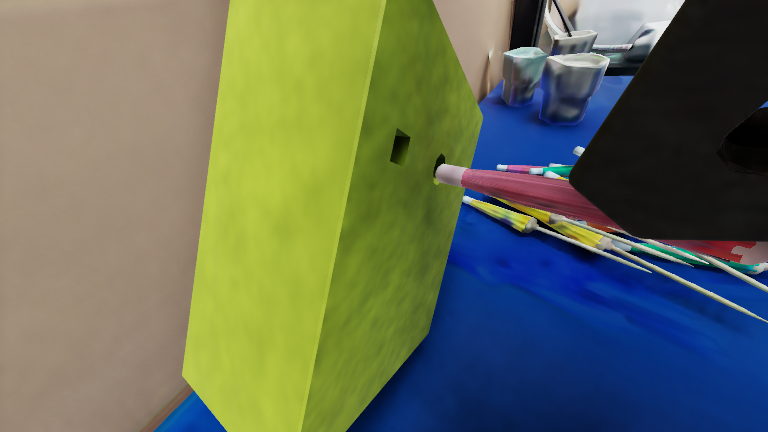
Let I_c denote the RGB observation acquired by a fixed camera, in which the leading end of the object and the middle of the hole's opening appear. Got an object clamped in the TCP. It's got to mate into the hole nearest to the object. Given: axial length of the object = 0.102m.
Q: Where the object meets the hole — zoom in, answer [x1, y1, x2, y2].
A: [380, 90, 560, 270]
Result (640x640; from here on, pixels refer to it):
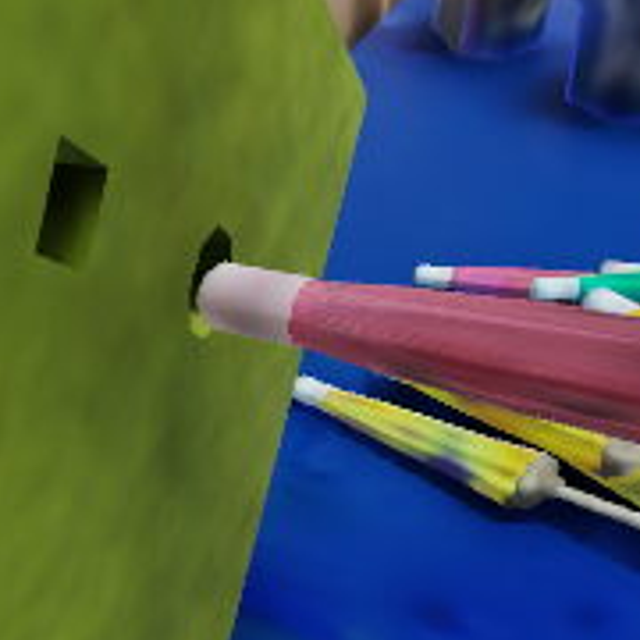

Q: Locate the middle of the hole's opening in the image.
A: (211, 282)

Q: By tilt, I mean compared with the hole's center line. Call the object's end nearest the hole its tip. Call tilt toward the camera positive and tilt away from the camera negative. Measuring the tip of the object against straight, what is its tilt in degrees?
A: -12°

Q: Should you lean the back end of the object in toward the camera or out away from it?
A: away

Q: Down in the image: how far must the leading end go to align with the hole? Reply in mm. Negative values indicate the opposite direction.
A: -0.9

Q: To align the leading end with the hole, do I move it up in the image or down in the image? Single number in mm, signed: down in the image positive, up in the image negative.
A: -0.9

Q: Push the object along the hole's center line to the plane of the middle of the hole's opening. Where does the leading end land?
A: (174, 288)

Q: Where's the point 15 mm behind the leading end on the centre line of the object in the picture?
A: (400, 333)

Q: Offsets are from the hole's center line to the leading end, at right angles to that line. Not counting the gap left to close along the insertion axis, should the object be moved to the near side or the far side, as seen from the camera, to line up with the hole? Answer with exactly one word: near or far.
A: far
